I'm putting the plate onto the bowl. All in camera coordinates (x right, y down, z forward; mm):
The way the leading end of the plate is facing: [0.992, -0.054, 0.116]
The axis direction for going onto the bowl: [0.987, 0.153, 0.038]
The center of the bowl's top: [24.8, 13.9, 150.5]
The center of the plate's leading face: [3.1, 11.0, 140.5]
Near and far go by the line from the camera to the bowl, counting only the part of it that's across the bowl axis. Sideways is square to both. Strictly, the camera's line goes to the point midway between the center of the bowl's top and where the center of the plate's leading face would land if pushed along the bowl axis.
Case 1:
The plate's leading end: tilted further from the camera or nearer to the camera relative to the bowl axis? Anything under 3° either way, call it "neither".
Further

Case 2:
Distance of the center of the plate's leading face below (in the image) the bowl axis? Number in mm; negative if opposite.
1

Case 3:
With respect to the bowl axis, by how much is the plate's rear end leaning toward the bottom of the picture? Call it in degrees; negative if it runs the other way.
12

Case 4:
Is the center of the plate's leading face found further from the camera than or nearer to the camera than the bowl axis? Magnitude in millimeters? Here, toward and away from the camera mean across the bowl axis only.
Nearer, 9 mm
